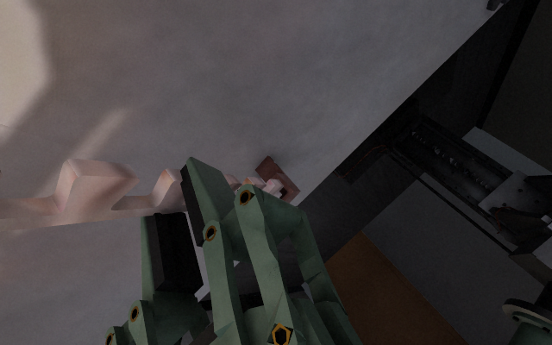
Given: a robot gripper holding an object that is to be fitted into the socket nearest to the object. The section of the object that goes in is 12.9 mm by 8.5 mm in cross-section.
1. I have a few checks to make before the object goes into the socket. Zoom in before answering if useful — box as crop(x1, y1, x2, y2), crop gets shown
crop(220, 160, 320, 260)
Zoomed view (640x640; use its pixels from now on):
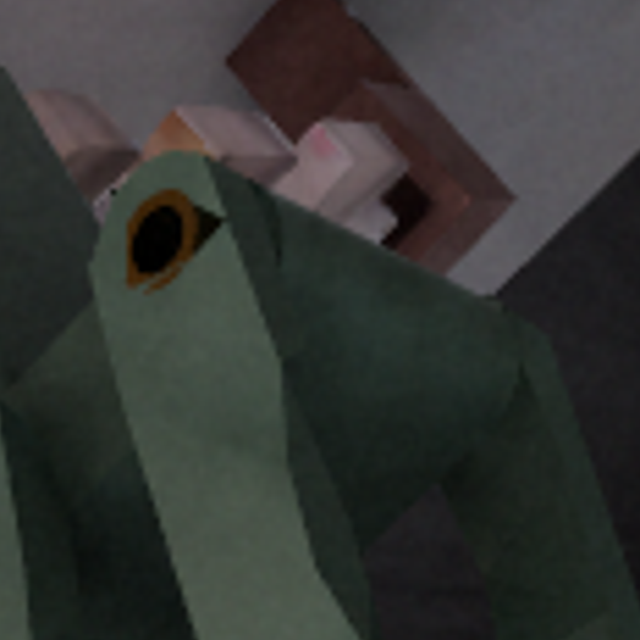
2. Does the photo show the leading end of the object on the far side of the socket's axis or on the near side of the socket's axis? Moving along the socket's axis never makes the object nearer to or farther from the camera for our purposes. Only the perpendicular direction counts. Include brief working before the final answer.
Leading end at [361, 227], socket at [386, 213]
Gap along the axis ≈ 5.2 mm
Pushed straight in, it lands at [371, 226]
Its miss has a component of 15.8 px to the far side
Scale that way ≈ 5.19 px/mm
Offset = 15.8 / 5.19 = 3.0 mm
=> Far side
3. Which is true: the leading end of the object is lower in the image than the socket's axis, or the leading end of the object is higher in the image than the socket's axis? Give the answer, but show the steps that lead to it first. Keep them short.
Leading end at [361, 227], socket at [386, 213]
Gap along the axis ≈ 5.2 mm
Pushed straight in, it lands at [371, 226]
Its miss has a component of 12.6 px toward the bottom of the picture
Scale that way ≈ 5.6 px/mm
Offset = 12.6 / 5.6 = 2.2 mm
=> Lower
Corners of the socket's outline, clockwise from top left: [395, 161], [436, 204], [378, 265], [338, 222]
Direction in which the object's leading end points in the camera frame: [0.36, 0.06, 0.93]
